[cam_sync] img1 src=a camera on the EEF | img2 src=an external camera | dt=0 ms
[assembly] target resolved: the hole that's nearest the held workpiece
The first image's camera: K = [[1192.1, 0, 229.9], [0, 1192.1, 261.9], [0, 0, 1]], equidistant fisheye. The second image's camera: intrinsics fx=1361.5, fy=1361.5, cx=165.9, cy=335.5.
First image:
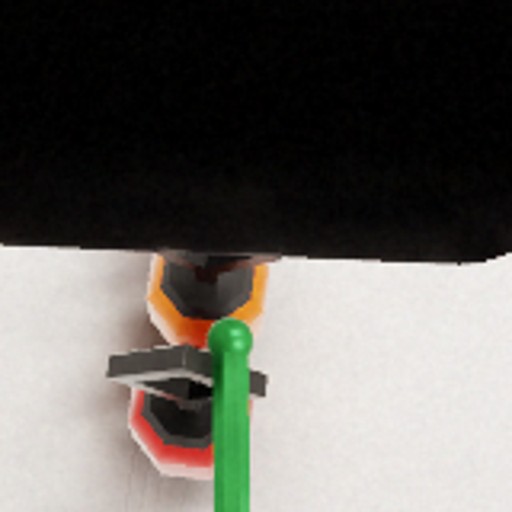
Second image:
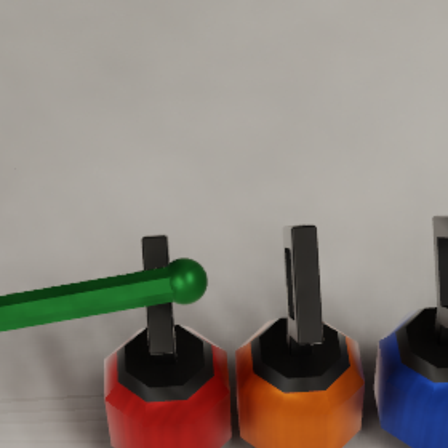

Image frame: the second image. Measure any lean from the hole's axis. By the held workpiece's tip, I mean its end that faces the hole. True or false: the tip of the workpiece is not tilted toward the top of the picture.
False
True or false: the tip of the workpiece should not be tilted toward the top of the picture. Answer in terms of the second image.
True
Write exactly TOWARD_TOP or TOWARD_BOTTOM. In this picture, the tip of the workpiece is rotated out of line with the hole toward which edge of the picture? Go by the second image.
TOWARD_TOP
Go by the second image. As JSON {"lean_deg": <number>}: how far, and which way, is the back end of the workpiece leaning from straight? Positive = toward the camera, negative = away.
{"lean_deg": 5}
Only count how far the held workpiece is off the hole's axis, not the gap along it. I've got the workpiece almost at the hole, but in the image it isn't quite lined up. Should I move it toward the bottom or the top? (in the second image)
bottom
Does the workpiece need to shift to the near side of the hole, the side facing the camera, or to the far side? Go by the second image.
far
